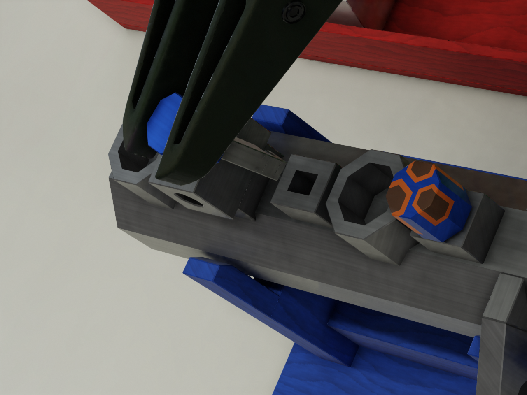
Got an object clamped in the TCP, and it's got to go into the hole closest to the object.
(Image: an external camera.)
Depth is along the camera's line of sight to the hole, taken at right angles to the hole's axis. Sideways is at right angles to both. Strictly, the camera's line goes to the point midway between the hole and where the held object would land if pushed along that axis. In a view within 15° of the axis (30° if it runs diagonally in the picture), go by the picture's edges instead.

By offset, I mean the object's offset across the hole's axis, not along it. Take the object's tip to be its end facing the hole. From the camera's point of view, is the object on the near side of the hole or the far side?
The near side.
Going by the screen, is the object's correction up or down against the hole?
The correction is up on the screen.
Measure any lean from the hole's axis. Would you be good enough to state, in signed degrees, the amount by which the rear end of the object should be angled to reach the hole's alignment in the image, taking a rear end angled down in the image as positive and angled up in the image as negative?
-10°
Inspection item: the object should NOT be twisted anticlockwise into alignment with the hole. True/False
False
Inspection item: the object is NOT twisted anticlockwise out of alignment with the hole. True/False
True
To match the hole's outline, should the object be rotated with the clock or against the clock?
against
